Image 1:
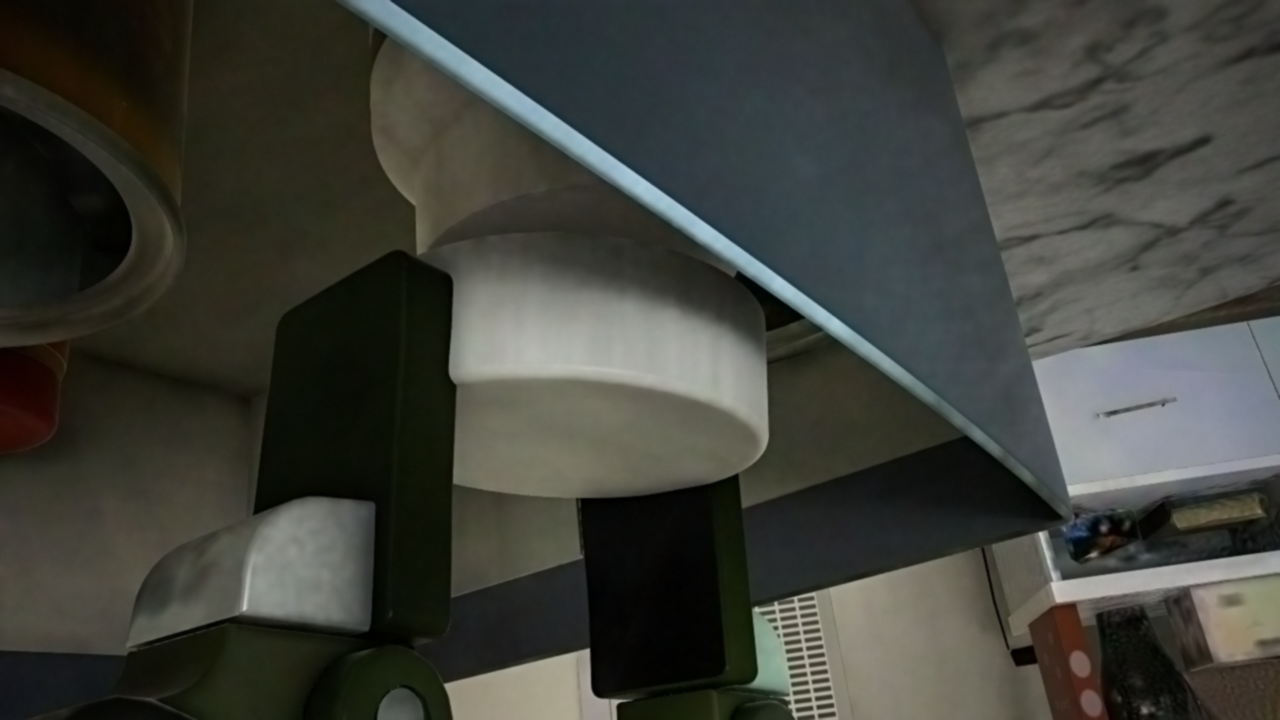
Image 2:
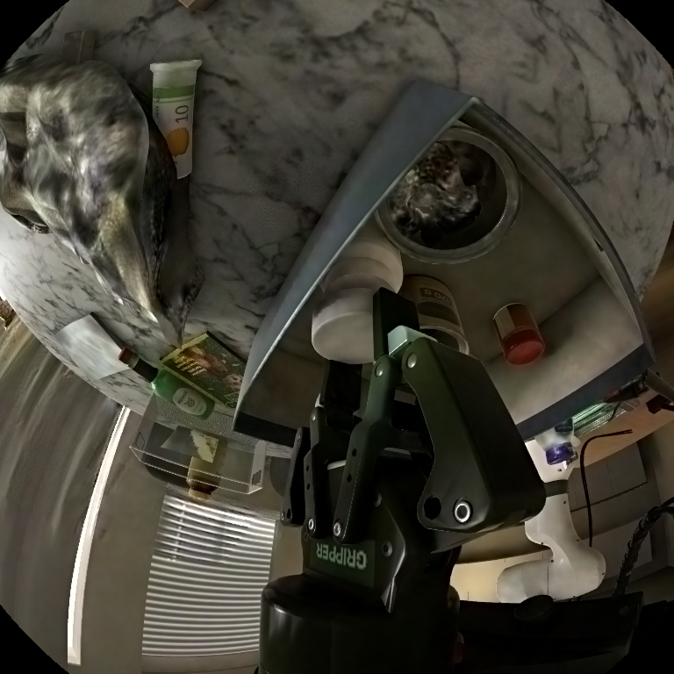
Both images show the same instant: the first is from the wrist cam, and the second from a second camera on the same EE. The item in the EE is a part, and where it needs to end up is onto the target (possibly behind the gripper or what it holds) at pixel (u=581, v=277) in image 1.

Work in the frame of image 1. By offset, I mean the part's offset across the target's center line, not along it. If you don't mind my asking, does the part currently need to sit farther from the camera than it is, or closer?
farther
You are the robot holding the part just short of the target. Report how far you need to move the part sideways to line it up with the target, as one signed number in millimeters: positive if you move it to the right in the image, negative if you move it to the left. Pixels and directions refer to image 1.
+2.0 mm
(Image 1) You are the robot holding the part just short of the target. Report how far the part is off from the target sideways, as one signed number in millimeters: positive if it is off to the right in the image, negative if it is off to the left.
-2.0 mm
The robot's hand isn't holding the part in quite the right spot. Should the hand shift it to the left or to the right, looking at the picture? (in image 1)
It should shift it to the right.
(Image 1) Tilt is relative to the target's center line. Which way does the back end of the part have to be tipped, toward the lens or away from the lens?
Toward the lens
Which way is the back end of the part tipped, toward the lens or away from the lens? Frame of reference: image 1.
Away from the lens
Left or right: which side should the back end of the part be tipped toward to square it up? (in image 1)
Right
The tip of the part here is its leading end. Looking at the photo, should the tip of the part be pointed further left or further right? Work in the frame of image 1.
It should be pointed further left.
